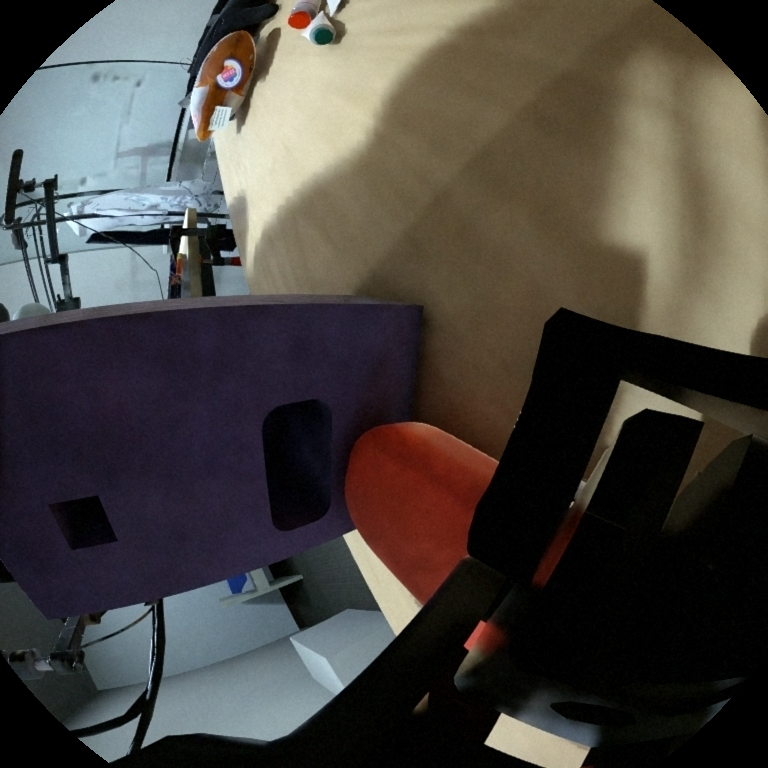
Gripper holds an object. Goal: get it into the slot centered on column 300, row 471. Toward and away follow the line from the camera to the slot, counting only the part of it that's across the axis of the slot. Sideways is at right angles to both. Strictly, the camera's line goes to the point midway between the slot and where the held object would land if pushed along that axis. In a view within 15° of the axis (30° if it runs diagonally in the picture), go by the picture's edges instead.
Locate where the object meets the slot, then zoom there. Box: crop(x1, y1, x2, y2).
crop(160, 330, 450, 620)
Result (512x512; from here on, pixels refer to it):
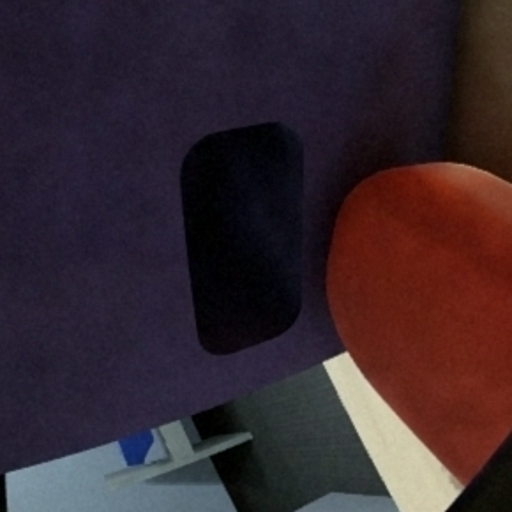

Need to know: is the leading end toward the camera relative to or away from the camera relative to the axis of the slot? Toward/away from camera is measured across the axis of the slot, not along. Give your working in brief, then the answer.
Leading end at (366, 231), slot at (247, 250)
Gap along the axis ≈ 2.7 mm
Pushed straight in, it lands at (357, 224)
Its miss has a component of 65.2 px away from the camera
Scale that way ≈ 4.28 px/mm
Offset = 65.2 / 4.28 = 15.2 mm
Final answer: Away

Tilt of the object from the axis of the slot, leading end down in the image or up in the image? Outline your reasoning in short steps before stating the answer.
Leading end at (366, 231)
30 mm back along its center line: (487, 335)
If it were straight, that would be at (495, 322)
The difference has a component of 15.6 px down in the image
At about 6.94 px/mm, that's 15.6 / 6.94 = 2.2 mm
Its tail end leans asin(2.2 / 30) = 4° that way, so its leading end points up in the image
Final answer: Up

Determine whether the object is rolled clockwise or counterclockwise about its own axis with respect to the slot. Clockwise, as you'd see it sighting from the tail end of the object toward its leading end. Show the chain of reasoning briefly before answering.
Across its leading end, its midline runs from (355, 277) to (378, 179)
Matched to the slot, that would run from (361, 276) to (373, 180)
So it's rolled about 7° clockwise
Final answer: Clockwise

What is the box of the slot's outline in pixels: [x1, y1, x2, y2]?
[180, 122, 303, 354]

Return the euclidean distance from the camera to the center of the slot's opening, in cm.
9.1 cm

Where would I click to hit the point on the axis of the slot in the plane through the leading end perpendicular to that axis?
(255, 258)
